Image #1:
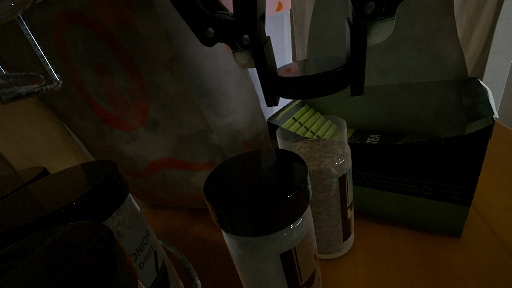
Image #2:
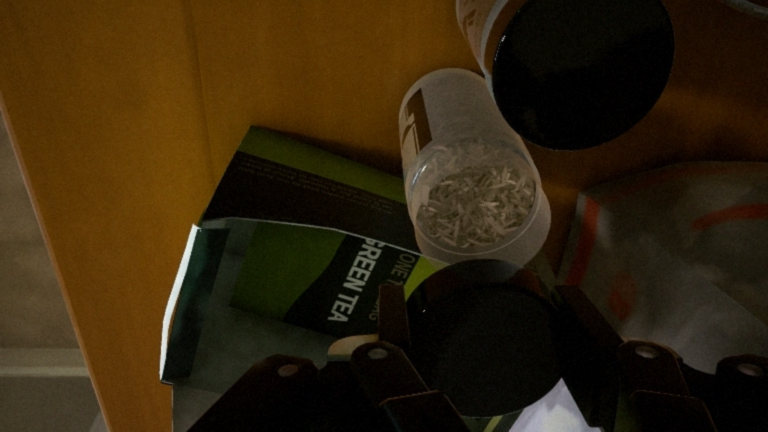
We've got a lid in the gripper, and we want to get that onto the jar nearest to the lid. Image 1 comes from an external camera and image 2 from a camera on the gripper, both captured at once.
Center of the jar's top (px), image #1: (312, 149)
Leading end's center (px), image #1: (311, 86)
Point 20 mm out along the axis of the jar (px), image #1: (308, 118)
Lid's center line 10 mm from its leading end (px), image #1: (310, 70)
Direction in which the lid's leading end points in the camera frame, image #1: [0.21, 0.85, 0.49]
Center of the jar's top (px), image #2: (475, 201)
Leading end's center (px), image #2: (479, 326)
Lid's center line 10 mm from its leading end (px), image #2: (484, 349)
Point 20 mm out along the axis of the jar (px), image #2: (485, 236)
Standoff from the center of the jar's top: 32.7 mm
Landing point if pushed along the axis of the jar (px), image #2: (463, 260)
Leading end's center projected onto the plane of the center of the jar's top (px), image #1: (316, 133)

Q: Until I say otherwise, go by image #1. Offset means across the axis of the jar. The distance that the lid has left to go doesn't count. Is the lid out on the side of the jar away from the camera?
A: Yes

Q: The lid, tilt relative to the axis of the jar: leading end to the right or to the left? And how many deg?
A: Left, 1°

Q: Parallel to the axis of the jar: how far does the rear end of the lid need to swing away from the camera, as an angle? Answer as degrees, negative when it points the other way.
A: 4

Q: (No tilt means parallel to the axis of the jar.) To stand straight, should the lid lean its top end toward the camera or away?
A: away

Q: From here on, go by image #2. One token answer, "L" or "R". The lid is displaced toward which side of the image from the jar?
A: L
